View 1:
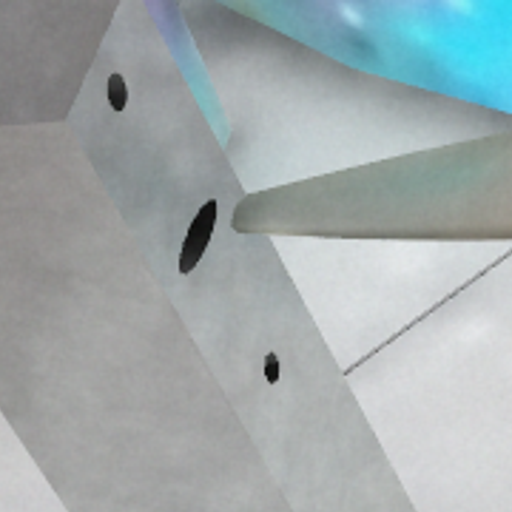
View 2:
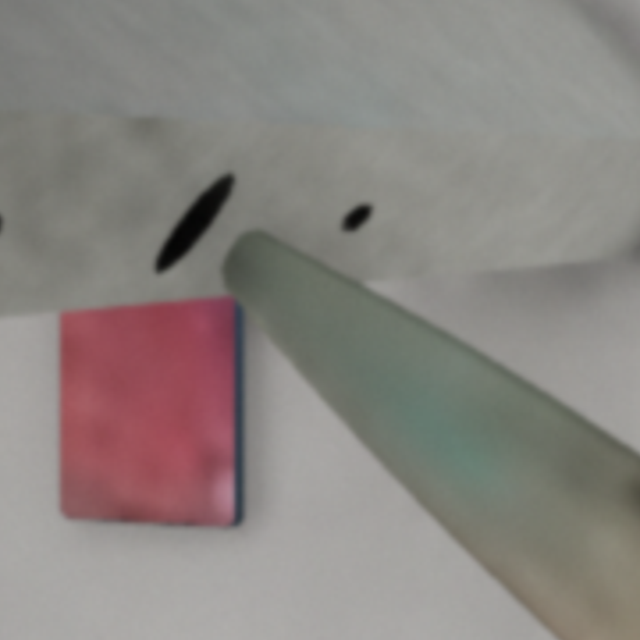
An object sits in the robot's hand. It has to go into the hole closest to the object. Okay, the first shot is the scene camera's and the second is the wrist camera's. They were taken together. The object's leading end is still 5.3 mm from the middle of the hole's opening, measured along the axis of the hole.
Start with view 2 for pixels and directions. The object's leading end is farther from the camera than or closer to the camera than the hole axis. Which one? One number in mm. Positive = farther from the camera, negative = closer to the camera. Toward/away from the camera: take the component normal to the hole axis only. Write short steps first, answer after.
View 2: leading end at [233, 251], hole at [194, 223]
View 1: leading end at [236, 214], hole at [198, 236]
Let g be the gap along the axis, d the offset away from view 2's camera, and s the offset downward in view 2
s ≈ -0.7 mm
In view 2 it looks 3.7 mm out along the axis: 0.9 g + 0.45 d = 3.7
In view 1 it looks -2.4 mm across the axis (down is positive): 0.97 d + 0.22 s = -2.4
Solving: g = 5.3 mm, d = -2.3 mm
So: -2.3
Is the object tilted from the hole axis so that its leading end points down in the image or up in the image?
down
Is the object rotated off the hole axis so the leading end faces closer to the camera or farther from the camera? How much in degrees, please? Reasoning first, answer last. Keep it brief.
If it were straight, the object would be seen about 65° from end-on
It's seen about 64° from end-on
Its rear end leans 65 - 64 = 1° closer to the camera, so its leading end points farther from the camera
So: 1 degree farther
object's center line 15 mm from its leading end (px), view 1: [351, 202]
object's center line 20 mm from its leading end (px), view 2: [403, 389]
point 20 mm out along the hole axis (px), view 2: [348, 376]
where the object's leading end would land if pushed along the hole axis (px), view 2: [190, 210]
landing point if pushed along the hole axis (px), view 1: [197, 216]
